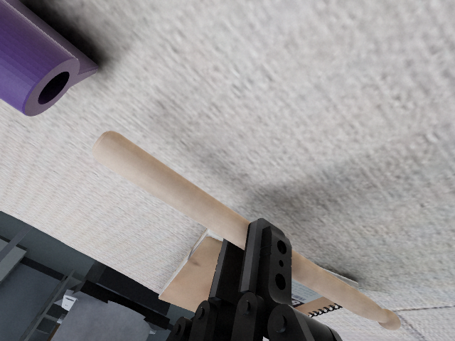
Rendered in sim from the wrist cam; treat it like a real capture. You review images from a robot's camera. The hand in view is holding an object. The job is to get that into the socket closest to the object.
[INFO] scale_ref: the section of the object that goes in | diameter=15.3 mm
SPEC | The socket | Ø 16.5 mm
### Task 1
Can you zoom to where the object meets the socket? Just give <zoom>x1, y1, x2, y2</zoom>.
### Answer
<zoom>0, 30, 250, 280</zoom>
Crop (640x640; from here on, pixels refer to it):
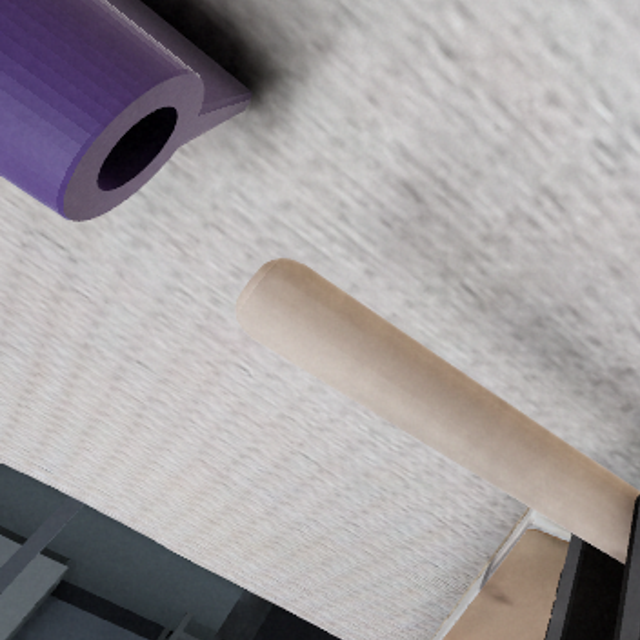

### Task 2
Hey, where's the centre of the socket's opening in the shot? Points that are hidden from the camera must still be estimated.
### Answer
[139, 149]

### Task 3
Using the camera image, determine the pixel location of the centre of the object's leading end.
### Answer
[251, 283]

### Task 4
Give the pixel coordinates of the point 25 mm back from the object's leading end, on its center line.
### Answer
[383, 365]

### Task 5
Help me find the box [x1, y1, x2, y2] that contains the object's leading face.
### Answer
[227, 252, 274, 314]

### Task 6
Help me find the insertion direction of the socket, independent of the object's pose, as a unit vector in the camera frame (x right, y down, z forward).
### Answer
[-0.72, -0.59, -0.35]

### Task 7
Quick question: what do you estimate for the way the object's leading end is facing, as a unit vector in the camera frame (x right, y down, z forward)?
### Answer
[-0.76, -0.55, -0.35]

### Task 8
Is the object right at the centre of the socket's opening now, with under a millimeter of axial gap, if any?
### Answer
No

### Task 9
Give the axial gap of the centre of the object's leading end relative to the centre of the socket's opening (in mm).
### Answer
23.8

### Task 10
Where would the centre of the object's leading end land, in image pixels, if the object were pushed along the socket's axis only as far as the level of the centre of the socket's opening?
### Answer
[108, 183]

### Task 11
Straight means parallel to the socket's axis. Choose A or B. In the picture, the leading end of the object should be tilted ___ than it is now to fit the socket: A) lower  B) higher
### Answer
B

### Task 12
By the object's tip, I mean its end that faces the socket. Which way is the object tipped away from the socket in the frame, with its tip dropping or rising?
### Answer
dropping

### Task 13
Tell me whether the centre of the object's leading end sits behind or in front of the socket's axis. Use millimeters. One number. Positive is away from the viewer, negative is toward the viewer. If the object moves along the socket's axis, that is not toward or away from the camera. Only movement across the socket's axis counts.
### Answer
0.4
